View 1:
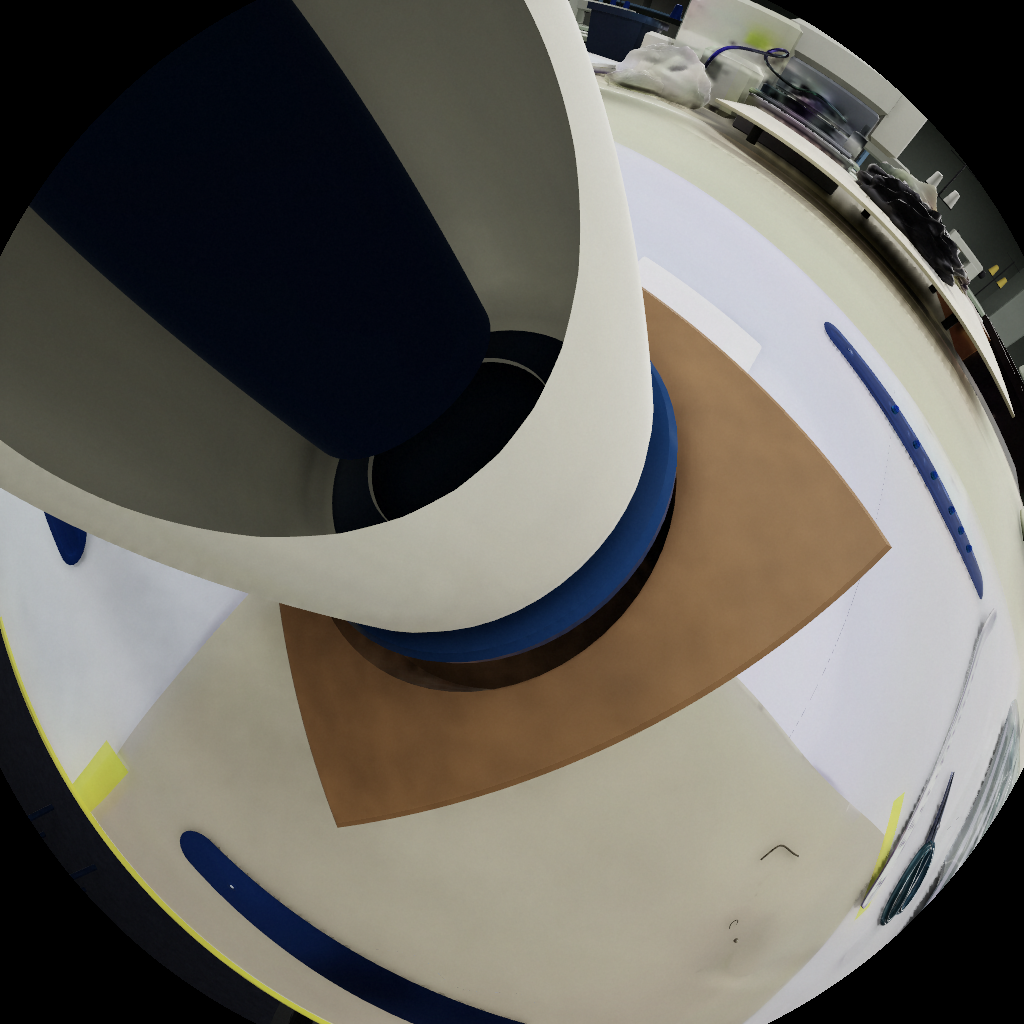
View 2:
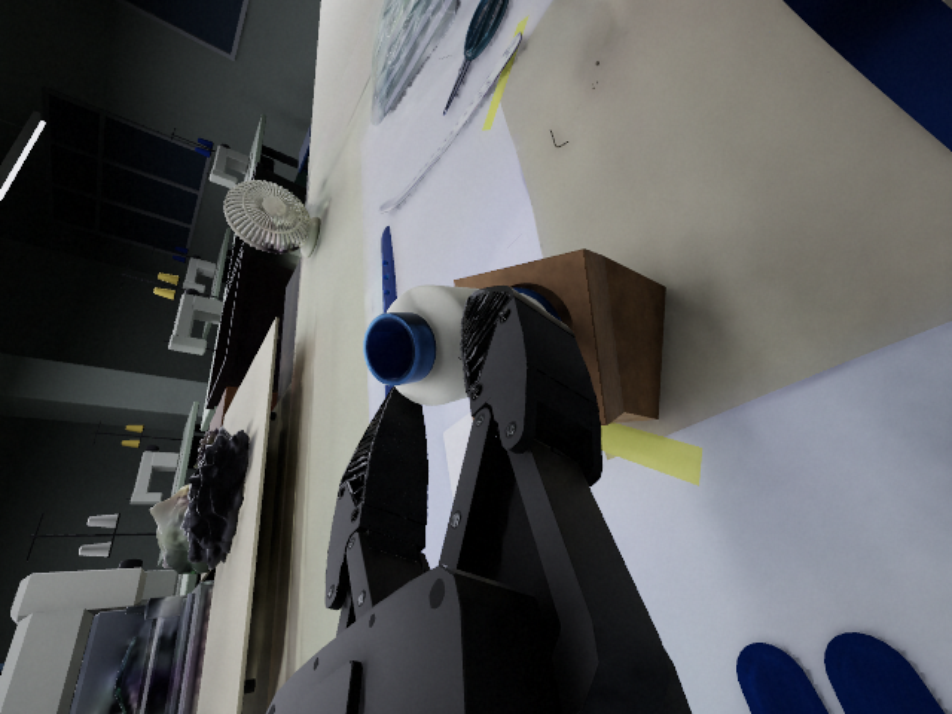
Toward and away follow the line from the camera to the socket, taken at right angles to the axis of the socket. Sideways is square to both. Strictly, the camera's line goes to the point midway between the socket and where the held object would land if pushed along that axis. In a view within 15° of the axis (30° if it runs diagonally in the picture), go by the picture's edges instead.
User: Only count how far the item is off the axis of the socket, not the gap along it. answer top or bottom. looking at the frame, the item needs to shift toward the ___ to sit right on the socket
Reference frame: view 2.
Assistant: top
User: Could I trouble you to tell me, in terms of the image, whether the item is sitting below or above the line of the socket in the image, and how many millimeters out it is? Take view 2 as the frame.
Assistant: Below, 0.6 mm
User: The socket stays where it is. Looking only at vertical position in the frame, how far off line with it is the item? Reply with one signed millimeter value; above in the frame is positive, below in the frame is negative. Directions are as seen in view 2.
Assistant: -0.6 mm
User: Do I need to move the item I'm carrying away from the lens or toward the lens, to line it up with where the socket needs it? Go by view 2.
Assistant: I need to move it toward the lens.
